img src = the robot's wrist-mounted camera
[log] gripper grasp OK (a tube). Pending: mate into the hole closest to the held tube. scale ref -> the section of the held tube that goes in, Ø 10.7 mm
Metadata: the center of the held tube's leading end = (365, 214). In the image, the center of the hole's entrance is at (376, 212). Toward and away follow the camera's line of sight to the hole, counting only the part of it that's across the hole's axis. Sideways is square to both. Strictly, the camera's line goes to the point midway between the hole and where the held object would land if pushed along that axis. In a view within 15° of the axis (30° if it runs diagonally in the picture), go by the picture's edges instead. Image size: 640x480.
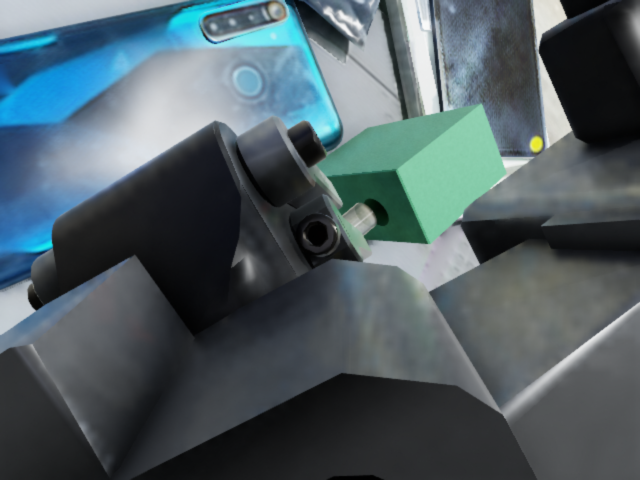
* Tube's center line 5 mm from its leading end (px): (356, 222)
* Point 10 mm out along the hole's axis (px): (358, 227)
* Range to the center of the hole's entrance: 19.1 cm
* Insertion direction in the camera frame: [0.70, -0.56, 0.44]
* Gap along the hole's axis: 2.9 mm
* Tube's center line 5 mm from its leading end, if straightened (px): (356, 222)
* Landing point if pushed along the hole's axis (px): (370, 210)

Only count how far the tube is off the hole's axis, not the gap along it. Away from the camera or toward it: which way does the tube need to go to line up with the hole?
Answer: toward

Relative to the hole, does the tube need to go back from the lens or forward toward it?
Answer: Forward toward the lens, 2.1 mm.
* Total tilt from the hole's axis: 1°
